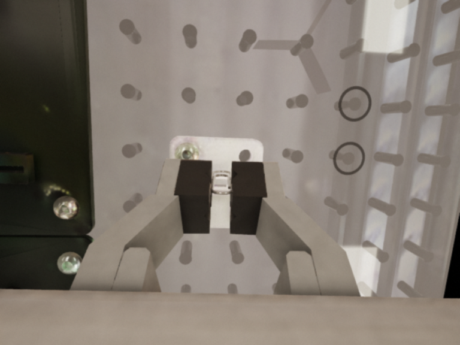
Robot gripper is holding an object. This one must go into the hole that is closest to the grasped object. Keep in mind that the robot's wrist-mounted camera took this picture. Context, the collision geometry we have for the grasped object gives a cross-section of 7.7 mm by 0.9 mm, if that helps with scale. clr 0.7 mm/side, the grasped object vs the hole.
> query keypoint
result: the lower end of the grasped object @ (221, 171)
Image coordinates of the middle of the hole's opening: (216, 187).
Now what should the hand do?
Tilt the object's tail end 5 deg to the right, pivoting on its leading end. Move the object 2.1 mm to the left and 7.2 mm toward the bottom of the picture. Then guide it straight in.
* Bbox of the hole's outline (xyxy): [204, 184, 228, 190]
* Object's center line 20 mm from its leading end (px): (221, 182)
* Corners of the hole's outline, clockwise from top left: (204, 184), (228, 184), (227, 190), (204, 189)
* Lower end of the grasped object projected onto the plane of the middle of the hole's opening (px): (221, 170)
